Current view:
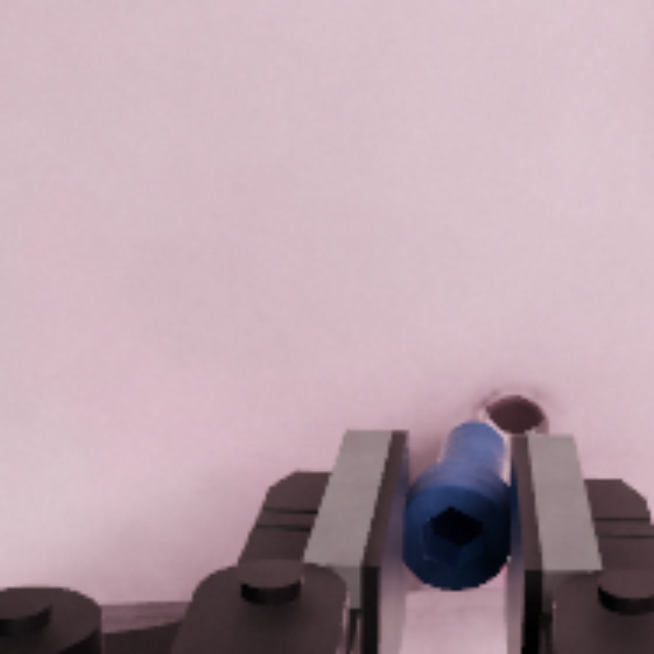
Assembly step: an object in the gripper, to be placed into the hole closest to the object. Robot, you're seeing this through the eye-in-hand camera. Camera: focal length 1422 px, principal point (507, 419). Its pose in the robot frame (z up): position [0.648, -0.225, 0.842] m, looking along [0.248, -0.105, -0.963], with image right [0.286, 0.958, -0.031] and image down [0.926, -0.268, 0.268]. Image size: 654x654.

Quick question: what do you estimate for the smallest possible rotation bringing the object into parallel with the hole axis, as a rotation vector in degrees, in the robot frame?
[-3, -3, 0]
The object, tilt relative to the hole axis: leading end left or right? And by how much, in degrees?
right, 1 degree
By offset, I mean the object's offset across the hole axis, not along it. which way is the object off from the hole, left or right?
left
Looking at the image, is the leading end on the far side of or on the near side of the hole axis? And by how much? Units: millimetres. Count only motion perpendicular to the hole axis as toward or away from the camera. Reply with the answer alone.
far side, 1.9 mm
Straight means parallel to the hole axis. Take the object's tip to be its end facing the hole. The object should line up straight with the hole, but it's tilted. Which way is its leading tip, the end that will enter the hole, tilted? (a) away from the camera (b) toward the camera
b
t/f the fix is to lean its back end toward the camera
true
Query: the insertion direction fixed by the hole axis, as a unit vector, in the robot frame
[0.00, 0.00, -1.00]
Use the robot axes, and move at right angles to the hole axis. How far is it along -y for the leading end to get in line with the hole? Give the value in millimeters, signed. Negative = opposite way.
-4.8
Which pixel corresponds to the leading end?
(474, 449)
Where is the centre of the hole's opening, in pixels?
(513, 429)
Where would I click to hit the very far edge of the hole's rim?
(509, 461)
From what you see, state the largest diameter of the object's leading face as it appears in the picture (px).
64 px
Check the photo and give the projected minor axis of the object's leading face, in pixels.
59 px
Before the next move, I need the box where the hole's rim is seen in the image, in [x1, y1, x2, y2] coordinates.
[480, 397, 546, 462]
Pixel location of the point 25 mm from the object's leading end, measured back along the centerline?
(455, 533)
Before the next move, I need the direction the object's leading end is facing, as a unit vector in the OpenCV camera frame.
[0.06, -0.33, 0.94]
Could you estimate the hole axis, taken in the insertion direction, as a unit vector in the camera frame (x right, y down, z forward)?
[0.03, -0.27, 0.96]
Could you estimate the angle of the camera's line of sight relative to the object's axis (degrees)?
21 degrees
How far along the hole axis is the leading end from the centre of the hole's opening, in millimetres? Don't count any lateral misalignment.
4.5 mm
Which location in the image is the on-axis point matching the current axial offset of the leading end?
(512, 439)
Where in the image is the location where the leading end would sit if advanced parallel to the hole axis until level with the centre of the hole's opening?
(476, 439)
